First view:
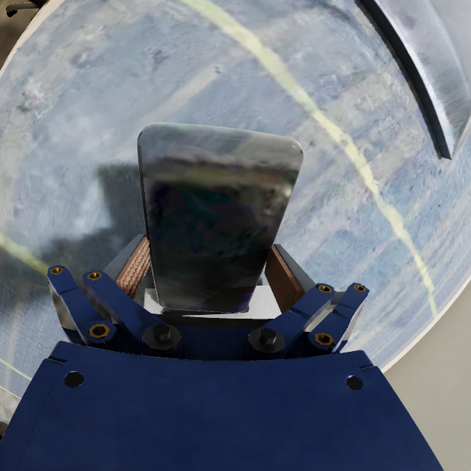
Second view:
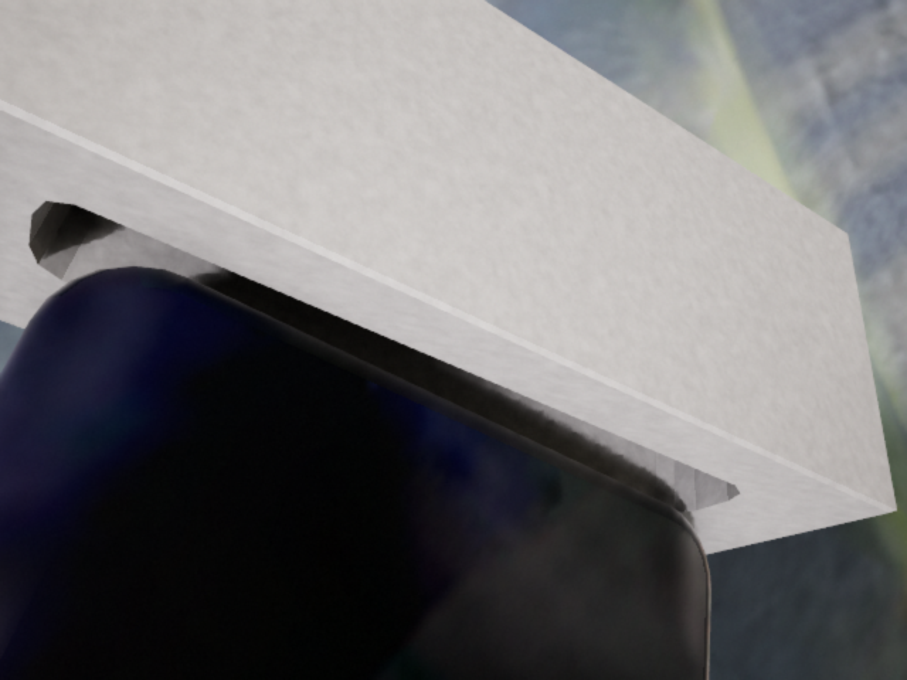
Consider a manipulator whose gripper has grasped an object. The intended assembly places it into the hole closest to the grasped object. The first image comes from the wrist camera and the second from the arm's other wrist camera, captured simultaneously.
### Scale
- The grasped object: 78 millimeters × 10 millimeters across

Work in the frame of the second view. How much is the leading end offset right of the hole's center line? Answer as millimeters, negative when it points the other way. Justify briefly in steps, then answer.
Leading end at [449, 411], hole at [433, 393]
Gap along the axis ≈ 1.4 mm
Pushed straight in, it lands at [451, 399]
Its miss has a component of 18.8 px right
Scale that way ≈ 9.31 px/mm
Offset = 18.8 / 9.31 = 2.0 mm
So: 2.0
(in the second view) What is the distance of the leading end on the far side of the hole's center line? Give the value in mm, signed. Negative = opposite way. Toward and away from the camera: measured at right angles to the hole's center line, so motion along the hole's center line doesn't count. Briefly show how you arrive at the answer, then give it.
The second view: leading end at [449, 411], hole at [433, 393]
The first view: leading end at [202, 307], hole at [204, 308]
Let g be the gap along the axis, d the offset away from the second view's camera, and s the offset to the right in the second view
s ≈ 2.0 mm
In the second view it looks 1.6 mm out along the axis: 0.89 g + 0.46 d - 0.01 s = 1.6
In the first view it looks -2.1 mm across the axis (right is positive): -0.58 d - 0.82 s = -2.1
Solving: g = 1.4 mm, d = 0.8 mm
So: 0.8
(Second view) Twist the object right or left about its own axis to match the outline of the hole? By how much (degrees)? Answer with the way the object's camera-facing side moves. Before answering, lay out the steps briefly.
Across its leading end, its midline runs from [124, 260] to [669, 514]
Matched to the hole, that would run from [118, 276] to [691, 510]
So it's rolled about 6° right
So: Left, 6°
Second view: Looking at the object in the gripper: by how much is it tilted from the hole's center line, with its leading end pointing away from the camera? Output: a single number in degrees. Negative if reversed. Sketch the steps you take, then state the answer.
If it were straight, the object would be seen about 64° from end-on
It's seen about 67° from end-on
Its tail end leans 67 - 64 = 3° farther from the camera, so its leading end points closer to the camera
So: -3
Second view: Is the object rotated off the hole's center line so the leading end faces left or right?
Right
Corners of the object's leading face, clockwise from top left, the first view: [164, 300], [240, 305], [241, 313], [163, 308]
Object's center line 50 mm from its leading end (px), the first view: [205, 275]
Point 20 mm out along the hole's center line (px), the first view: [206, 298]
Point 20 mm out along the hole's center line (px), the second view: [398, 582]
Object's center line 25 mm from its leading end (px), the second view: [395, 661]
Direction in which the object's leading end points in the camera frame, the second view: [0.19, -0.86, 0.47]
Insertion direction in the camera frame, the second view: [0.15, -0.84, 0.53]
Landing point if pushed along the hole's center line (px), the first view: [202, 308]
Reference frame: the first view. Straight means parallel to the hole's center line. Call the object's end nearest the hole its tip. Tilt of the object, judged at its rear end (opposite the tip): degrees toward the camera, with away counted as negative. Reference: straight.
-4°
